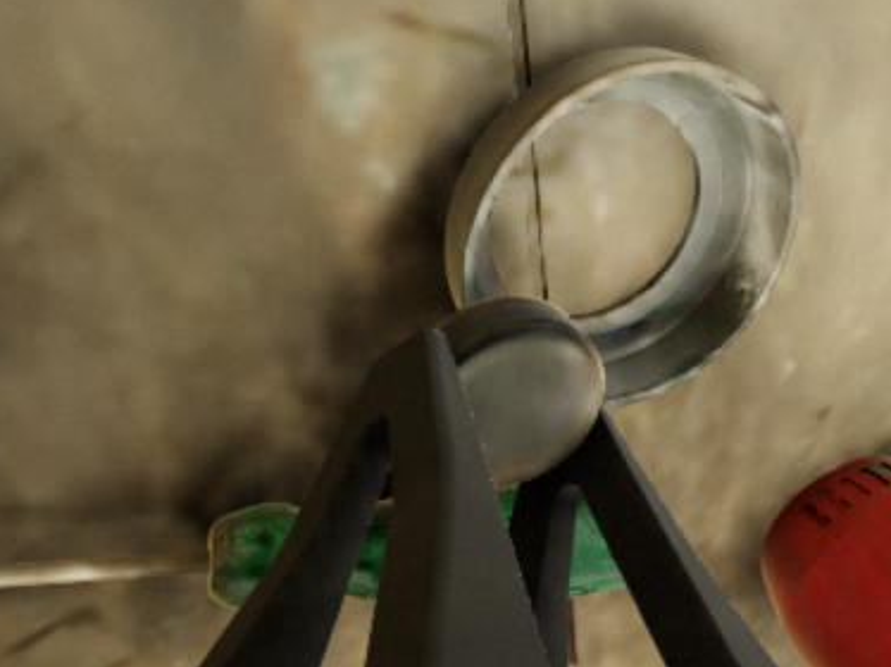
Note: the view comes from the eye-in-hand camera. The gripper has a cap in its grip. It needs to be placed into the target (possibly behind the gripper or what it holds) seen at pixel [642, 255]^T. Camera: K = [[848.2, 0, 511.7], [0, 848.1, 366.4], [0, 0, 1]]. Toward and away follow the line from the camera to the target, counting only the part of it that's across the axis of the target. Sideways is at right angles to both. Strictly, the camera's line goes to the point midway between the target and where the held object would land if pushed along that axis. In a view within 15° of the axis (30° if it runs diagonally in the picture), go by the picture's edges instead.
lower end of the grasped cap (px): (494, 376)
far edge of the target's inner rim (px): (713, 354)
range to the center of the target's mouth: 14.3 cm
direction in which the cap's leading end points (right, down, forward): [-0.36, -0.53, 0.77]
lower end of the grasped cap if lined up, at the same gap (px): (644, 257)
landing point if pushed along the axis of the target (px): (492, 374)
